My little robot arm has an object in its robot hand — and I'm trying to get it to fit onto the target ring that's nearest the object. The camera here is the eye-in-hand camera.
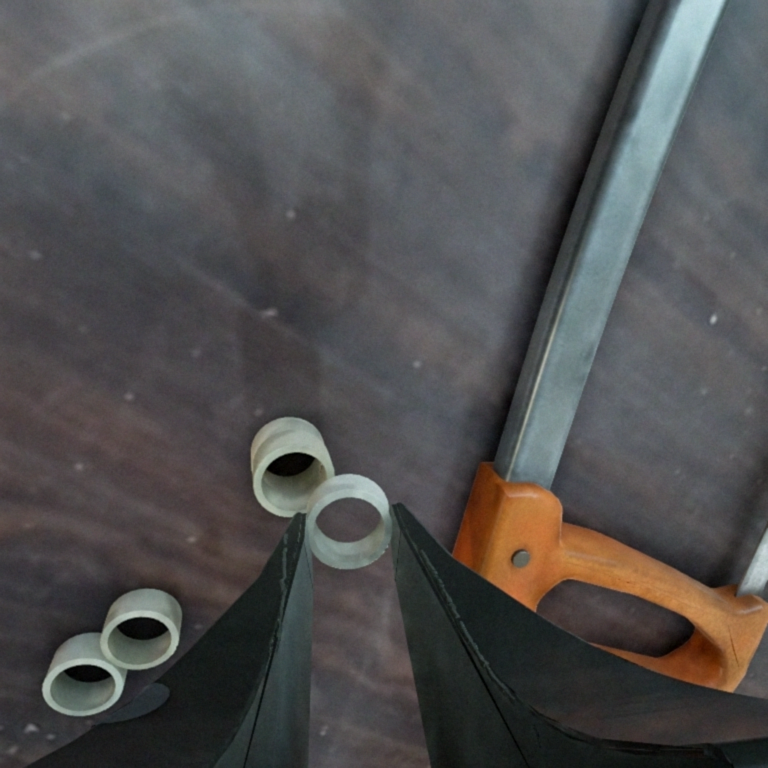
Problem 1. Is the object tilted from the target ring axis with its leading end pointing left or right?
Right
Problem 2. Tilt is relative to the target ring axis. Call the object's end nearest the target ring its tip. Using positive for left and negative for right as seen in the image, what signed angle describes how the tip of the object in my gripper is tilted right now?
-7°
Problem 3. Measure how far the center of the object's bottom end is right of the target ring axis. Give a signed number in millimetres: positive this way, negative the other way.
11.1
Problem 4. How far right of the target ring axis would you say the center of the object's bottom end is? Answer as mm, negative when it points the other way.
11.1
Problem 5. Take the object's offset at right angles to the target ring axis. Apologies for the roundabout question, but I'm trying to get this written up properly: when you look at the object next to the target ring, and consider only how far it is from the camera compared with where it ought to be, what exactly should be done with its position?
Move it closer to the camera
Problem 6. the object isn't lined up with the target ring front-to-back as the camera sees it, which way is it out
back, away from the camera
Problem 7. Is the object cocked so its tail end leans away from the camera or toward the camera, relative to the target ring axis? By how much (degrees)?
Toward, 7°
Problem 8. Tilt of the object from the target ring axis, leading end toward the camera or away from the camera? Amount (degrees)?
Away, 7°
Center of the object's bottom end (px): [347, 512]
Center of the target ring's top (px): [294, 482]
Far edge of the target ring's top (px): [304, 515]
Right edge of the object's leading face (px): [388, 502]
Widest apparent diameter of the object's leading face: 83 px
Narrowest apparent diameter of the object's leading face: 75 px
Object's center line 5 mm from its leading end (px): [348, 521]
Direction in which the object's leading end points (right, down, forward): [-0.10, -0.23, 0.97]
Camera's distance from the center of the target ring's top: 14.9 cm
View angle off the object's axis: 26°
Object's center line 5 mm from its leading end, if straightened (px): [351, 523]
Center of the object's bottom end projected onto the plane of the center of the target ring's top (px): [343, 498]
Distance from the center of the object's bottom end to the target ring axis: 14.1 mm
